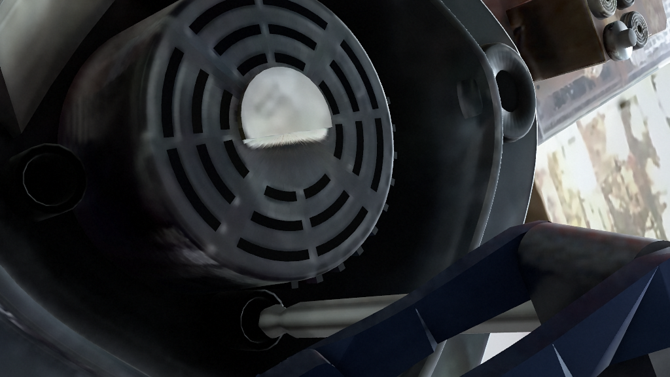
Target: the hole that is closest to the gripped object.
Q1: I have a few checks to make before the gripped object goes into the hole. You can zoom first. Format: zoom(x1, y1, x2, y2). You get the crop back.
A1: zoom(190, 227, 340, 377)
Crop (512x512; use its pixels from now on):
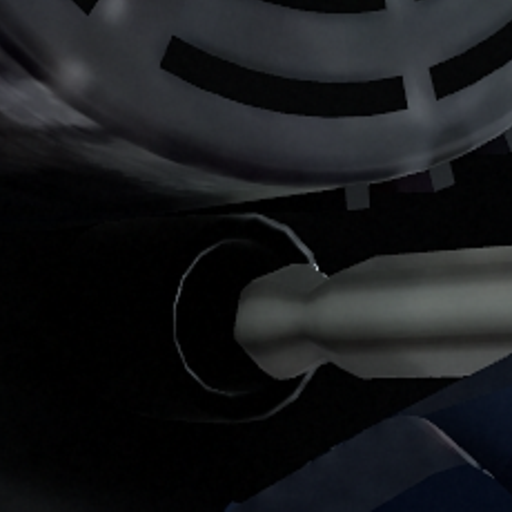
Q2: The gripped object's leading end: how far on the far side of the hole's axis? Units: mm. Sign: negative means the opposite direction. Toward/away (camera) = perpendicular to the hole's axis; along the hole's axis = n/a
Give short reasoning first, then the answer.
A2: Leading end at (259, 322), hole at (243, 317)
Gap along the axis ≈ 2.9 mm
Pushed straight in, it lands at (242, 322)
Its miss has a component of 1.1 px towards the camera
Scale that way ≈ 8.67 px/mm
Offset = 1.1 / 8.67 = 0.1 mm
Final answer: -0.1
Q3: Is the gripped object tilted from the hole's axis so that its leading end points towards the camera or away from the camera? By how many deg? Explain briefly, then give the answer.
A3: If it were straight, the gripped object would be seen about 34° from end-on
It's seen about 39° from end-on
Its back end leans 39 - 34 = 5° away from the camera, so its leading end points towards the camera
Final answer: towards, 5°
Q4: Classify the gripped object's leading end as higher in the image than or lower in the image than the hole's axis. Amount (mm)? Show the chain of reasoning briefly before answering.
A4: Leading end at (259, 322), hole at (243, 317)
Gap along the axis ≈ 2.9 mm
Pushed straight in, it lands at (242, 322)
Its miss has a component of 4.6 px down in the image
Scale that way ≈ 10.6 px/mm
Offset = 4.6 / 10.6 = 0.4 mm
Final answer: lower, 0.4 mm
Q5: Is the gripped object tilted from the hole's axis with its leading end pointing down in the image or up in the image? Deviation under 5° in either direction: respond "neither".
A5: neither
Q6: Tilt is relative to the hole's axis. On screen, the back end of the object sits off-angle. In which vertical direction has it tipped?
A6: Up
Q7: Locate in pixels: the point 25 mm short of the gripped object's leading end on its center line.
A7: (436, 313)
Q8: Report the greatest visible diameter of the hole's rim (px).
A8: 160 px
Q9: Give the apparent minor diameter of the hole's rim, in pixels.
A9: 130 px
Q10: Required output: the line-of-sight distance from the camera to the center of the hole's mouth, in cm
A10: 23.9 cm
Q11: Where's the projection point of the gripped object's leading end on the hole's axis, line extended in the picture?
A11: (260, 317)
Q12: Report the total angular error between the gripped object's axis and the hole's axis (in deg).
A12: 5°
